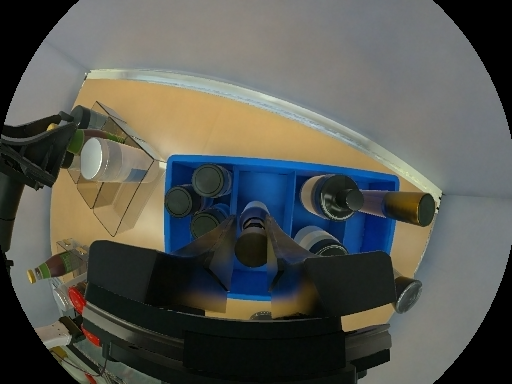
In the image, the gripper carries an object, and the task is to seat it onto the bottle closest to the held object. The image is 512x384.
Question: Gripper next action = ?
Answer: Shift the object 3 mm nearer to the camera. Then guide it straight on.

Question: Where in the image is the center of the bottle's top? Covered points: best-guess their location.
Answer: (254, 233)

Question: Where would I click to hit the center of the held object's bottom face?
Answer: (254, 243)

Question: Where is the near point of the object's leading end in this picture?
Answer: (255, 226)

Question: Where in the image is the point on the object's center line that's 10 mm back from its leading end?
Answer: (253, 247)

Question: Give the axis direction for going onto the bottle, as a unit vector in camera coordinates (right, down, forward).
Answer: [0.01, -0.03, 1.00]

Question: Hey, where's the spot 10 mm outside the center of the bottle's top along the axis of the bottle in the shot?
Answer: (254, 236)

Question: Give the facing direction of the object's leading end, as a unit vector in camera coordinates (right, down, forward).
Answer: [0.02, -0.03, 1.00]

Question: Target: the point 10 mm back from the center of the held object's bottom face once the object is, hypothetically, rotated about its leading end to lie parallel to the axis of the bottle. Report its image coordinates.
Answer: (254, 247)

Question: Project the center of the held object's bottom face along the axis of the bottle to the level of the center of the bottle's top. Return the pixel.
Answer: (254, 237)
